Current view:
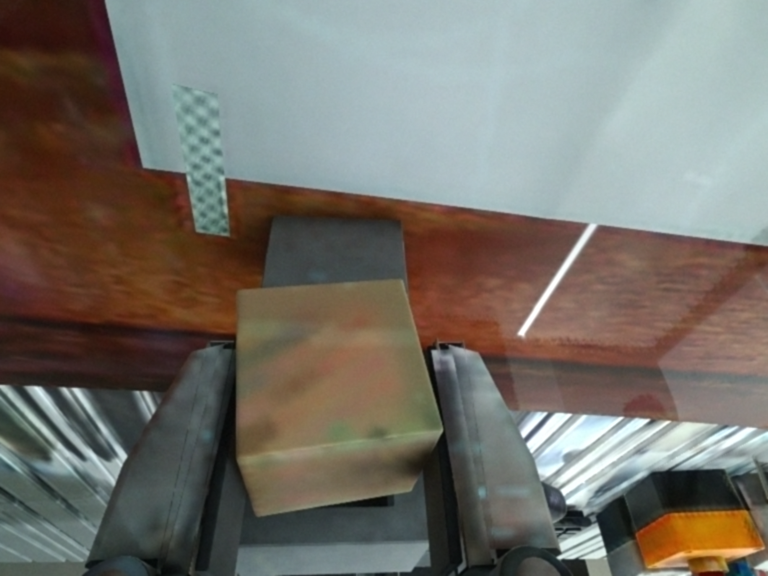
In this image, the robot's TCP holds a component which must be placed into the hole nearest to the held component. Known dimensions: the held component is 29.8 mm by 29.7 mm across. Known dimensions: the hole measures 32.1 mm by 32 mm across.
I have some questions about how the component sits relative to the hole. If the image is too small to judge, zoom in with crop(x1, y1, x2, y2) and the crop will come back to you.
crop(130, 216, 490, 576)
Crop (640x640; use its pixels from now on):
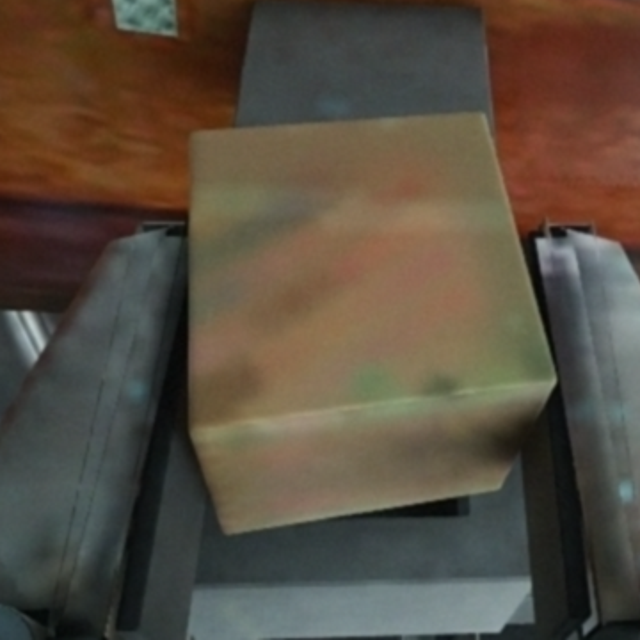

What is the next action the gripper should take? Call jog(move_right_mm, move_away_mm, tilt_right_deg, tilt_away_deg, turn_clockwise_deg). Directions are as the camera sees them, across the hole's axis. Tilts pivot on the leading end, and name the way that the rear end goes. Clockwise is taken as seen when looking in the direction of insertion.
jog(0.8, 8.0, -2, 1, 9)

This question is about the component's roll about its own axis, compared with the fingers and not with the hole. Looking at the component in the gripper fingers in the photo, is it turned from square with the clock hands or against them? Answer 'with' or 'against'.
against

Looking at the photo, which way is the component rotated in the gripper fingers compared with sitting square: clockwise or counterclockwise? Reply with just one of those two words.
counterclockwise
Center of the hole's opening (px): [357, 402]
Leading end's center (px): [350, 379]
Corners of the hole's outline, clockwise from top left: [258, 304], [459, 305], [470, 516], [233, 520]
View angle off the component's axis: 23°
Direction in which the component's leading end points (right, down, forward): [-0.12, 0.63, 0.77]

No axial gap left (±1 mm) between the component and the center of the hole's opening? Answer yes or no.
No
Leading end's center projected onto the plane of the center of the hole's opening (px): [350, 458]
